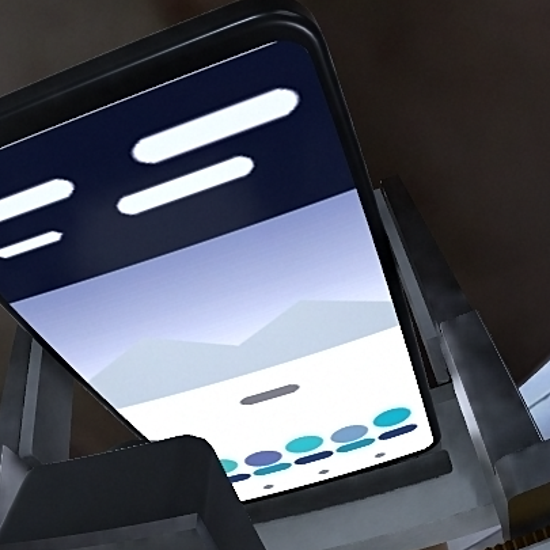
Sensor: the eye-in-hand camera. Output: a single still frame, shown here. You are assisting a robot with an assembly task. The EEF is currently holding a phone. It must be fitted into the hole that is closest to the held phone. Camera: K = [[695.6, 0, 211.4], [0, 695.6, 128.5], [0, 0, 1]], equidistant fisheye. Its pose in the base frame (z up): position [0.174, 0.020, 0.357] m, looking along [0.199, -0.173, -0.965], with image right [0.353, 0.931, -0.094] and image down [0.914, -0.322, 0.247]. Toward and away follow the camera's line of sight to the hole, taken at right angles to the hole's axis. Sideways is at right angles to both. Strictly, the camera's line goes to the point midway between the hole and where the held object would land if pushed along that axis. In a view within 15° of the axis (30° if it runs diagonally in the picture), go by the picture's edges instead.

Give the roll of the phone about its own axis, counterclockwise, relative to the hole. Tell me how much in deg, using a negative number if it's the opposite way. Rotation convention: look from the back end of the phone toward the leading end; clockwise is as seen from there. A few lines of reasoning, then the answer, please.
Across its leading end, its midline runs from [231, 498] to [429, 441]
Matched to the hole, that would run from [231, 496] to [430, 444]
So it's rolled about 2° counterclockwise
So: 2

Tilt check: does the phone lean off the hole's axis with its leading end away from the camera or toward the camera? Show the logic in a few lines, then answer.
Leading end at [329, 473]
50 mm back along its center line: [288, 413]
If it were straight, that would be at [286, 403]
The difference has a component of 8.7 px toward the camera
At about 2.96 px/mm, that's 8.7 / 2.96 = 2.9 mm
Its back end leans asin(2.9 / 50) = 3° that way, so its leading end points away from the camera
So: away

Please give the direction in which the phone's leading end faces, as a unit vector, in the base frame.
[0.90, 0.00, -0.43]

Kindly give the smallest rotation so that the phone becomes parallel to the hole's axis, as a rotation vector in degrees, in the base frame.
[0, -4, 0]

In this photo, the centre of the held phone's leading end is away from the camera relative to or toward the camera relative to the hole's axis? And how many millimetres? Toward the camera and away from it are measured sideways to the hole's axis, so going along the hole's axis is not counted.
away, 6.6 mm

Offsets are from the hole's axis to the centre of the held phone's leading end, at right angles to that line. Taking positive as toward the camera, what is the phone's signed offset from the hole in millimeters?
-6.6 mm

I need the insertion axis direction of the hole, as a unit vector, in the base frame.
[0.93, 0.00, -0.38]

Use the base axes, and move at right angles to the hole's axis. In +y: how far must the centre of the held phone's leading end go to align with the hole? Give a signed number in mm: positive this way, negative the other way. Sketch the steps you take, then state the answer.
Move right ≈ -2.2 mm, along [-0.13, 0.94, -0.32]
Move away from the camera ≈ -6.6 mm, along [-0.35, -0.34, -0.87]
y: -2.2 × 0.94 + -6.6 × -0.34 = 0.2 mm
So: 0.2
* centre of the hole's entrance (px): [334, 493]
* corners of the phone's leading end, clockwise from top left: [230, 488], [426, 431], [432, 452], [233, 508]
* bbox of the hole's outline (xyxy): [223, 452, 451, 528]
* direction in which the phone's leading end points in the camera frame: [0.36, 0.72, 0.60]
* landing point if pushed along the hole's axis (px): [331, 475]
